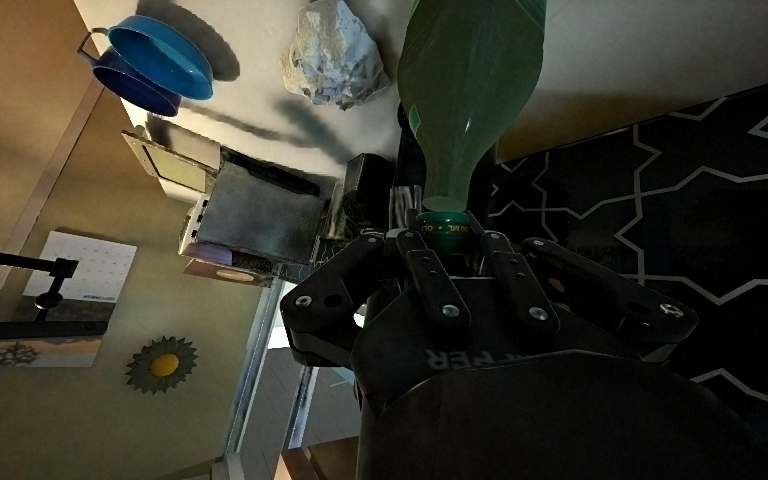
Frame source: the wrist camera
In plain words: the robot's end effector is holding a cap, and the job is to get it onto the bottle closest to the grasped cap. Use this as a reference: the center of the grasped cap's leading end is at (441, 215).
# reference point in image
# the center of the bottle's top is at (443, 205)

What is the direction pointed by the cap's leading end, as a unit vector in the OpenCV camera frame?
[0.02, -1.00, 0.07]
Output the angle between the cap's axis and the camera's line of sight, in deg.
80°
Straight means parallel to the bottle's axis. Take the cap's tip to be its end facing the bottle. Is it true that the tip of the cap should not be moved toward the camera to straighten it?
Yes
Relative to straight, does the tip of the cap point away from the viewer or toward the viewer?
toward
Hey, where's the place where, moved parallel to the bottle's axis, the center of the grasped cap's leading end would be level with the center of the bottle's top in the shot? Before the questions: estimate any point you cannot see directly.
(442, 209)
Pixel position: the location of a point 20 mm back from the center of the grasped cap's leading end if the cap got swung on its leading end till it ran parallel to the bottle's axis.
(436, 247)
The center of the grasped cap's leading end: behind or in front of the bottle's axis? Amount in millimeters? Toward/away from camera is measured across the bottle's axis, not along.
behind, 7 mm
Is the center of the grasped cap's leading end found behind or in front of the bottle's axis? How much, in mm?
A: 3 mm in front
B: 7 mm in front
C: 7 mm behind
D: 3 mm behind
C
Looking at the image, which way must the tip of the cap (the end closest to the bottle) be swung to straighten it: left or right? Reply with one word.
right
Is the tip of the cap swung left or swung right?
It's swung left.
